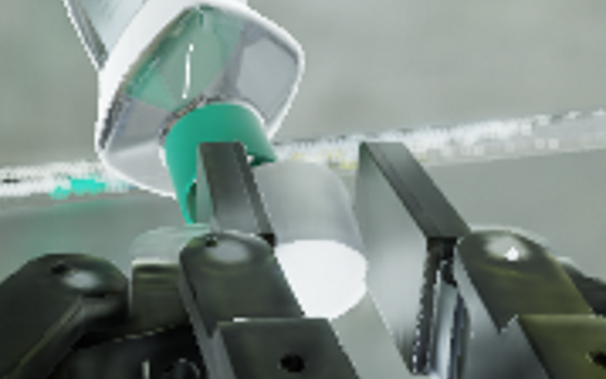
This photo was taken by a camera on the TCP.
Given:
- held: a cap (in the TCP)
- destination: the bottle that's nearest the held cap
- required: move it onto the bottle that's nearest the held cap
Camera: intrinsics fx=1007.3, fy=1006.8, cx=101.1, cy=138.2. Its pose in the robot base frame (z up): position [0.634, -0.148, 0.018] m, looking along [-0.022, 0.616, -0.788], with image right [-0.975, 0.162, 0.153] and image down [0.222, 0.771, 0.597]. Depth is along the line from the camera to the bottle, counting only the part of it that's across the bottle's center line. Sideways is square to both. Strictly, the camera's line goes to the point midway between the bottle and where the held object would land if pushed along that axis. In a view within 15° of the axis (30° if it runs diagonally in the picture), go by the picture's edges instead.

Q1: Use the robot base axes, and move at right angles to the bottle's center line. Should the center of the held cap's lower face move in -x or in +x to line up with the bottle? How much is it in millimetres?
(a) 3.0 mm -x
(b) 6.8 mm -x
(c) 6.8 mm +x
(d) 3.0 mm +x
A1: c
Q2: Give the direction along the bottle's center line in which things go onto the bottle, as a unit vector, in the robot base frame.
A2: [0.00, 0.00, -1.00]
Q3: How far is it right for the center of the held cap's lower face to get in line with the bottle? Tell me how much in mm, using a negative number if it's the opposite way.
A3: -6.8
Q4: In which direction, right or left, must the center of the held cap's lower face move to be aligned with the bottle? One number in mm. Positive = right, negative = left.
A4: -6.8
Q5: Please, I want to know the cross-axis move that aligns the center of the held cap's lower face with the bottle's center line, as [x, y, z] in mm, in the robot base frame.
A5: [6.8, 1.0, 0.0]
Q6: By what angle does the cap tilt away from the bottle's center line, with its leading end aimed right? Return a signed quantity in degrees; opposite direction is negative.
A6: 7.2
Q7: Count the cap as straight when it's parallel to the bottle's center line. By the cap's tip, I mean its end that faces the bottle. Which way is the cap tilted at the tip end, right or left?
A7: Right
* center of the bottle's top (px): (234, 196)
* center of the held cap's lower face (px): (280, 206)
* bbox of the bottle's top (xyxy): [181, 153, 288, 237]
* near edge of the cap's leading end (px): (262, 163)
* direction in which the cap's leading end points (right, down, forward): [-0.06, -0.68, 0.73]
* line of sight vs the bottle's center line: 43.5°
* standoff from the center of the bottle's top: 6.3 mm
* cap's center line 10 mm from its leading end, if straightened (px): (298, 245)
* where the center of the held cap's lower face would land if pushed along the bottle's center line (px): (270, 184)
